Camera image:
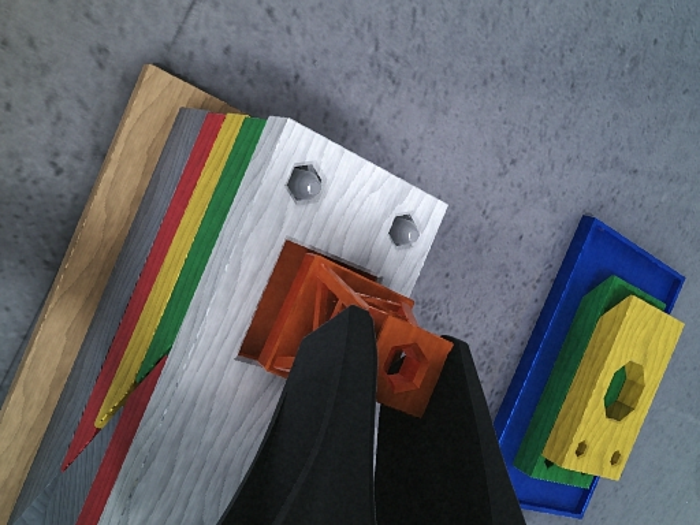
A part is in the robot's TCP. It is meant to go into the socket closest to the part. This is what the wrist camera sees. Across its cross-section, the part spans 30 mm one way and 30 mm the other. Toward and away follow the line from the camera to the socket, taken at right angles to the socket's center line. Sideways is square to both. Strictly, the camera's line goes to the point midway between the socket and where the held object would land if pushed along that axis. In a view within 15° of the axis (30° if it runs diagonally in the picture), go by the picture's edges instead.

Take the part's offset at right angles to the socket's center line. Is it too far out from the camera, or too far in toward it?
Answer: Too far out from the camera, 4 mm.
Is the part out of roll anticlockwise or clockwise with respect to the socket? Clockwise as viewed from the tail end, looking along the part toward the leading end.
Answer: Clockwise
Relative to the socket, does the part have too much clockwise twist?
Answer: Yes.
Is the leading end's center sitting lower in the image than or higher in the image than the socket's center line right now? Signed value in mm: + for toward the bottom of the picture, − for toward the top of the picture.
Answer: 0
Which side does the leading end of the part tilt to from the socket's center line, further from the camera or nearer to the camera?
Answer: Further
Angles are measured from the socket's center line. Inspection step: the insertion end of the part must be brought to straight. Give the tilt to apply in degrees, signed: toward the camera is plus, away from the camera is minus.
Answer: 13°
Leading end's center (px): (331, 328)
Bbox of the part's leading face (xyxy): [255, 251, 401, 401]
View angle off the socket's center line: 35°
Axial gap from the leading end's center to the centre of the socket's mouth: 4 mm
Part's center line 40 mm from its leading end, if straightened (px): (429, 388)
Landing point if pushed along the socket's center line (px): (323, 323)
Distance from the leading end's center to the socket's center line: 4 mm
